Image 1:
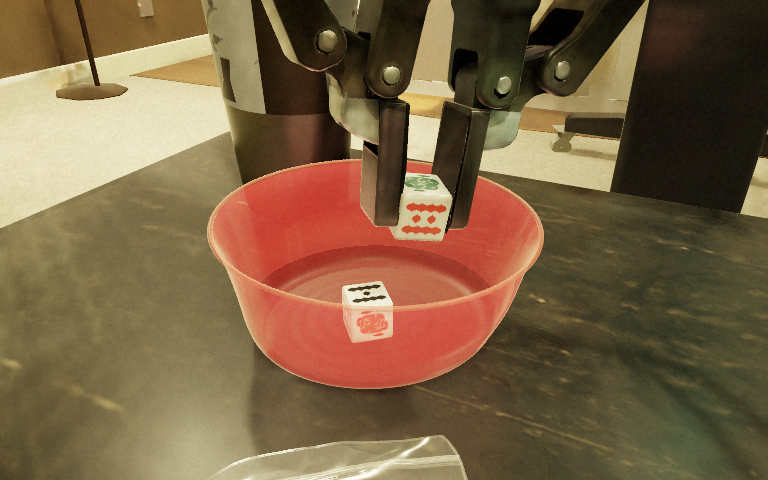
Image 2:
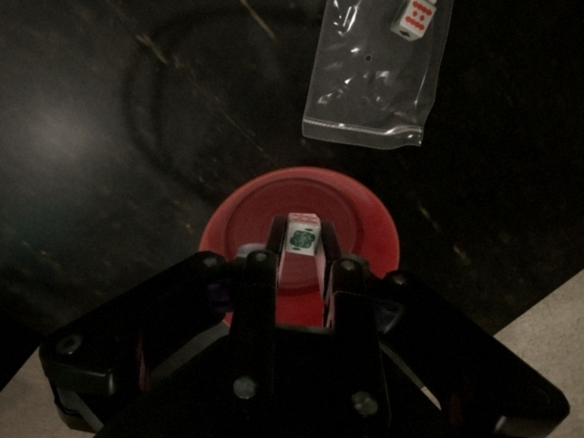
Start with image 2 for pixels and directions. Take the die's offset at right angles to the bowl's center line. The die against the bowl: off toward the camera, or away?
toward the camera

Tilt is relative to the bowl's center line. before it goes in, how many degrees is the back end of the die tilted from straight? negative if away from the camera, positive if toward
+7°

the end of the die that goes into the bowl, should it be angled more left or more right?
left
